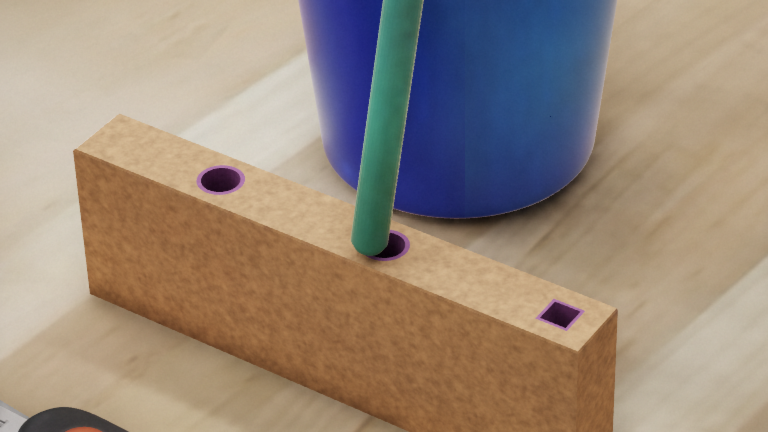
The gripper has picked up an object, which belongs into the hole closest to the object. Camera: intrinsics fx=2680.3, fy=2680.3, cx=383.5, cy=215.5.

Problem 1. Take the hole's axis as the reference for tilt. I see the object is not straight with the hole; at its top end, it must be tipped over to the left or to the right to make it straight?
It must be tipped to the left.

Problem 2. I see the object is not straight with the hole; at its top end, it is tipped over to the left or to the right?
It is tipped to the right.

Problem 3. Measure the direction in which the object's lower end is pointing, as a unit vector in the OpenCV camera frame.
[-0.12, 0.81, 0.57]

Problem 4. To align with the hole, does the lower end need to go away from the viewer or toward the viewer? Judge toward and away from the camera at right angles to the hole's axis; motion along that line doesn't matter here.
Away

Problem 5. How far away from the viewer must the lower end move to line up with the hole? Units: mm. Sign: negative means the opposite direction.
2

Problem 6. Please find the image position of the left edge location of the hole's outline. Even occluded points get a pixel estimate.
[364, 245]

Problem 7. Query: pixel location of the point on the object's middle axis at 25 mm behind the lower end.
[383, 141]

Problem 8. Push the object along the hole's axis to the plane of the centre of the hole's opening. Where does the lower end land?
[368, 251]

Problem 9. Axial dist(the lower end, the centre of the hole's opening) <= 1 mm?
Yes

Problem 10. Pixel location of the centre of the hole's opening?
[384, 245]

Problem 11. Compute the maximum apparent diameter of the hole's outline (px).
41 px

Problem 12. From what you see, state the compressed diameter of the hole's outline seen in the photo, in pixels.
26 px

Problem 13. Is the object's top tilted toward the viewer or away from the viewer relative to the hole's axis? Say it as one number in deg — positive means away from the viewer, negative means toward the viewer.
3

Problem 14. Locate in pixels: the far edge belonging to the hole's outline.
[384, 232]

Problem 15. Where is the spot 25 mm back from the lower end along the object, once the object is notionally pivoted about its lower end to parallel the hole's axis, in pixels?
[364, 144]

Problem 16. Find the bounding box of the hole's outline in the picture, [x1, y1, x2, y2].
[364, 232, 405, 257]

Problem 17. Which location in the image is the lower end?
[368, 247]

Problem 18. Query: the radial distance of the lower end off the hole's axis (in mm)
4 mm
